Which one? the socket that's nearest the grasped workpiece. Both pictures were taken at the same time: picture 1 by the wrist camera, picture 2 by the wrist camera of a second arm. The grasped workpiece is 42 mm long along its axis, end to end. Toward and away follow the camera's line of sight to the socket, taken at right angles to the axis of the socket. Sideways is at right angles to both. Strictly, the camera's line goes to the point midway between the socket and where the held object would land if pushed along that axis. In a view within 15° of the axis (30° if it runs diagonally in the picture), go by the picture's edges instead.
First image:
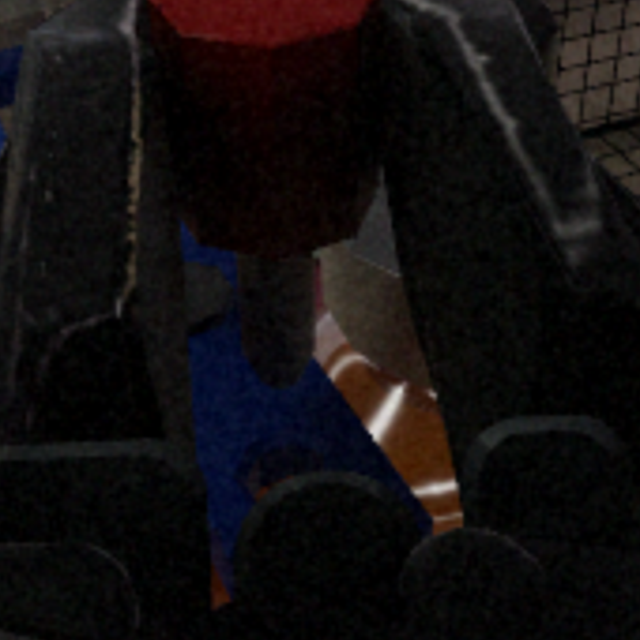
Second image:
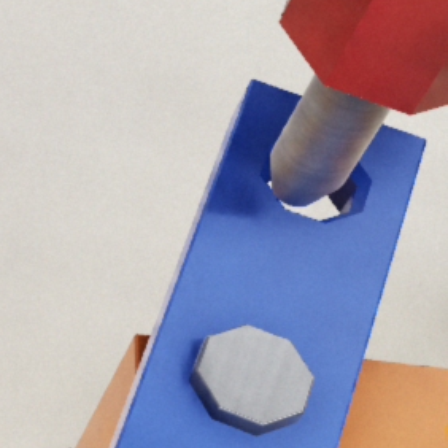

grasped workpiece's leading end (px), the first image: (279, 374)
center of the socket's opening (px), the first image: (292, 474)
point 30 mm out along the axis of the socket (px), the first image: (283, 217)
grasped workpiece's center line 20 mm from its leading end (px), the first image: (273, 209)
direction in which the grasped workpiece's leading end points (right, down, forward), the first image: [0.06, 0.86, 0.50]
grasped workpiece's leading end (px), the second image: (293, 190)
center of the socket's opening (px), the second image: (315, 178)
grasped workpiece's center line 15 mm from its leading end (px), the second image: (356, 84)
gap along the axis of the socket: 0.51 cm
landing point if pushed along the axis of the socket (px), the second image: (273, 223)
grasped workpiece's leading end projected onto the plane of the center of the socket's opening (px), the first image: (281, 412)
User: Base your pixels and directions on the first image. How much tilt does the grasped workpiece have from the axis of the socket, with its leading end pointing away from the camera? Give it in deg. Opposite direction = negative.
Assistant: 1
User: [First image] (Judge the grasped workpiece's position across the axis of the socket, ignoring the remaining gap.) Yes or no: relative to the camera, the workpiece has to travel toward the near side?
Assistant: Yes
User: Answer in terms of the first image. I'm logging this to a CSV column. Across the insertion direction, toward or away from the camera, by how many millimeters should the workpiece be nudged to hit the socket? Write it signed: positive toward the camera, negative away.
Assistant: 7.5
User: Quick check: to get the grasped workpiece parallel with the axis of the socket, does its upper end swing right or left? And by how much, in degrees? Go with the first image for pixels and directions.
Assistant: 0°
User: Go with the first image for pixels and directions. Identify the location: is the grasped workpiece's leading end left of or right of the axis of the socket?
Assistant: left
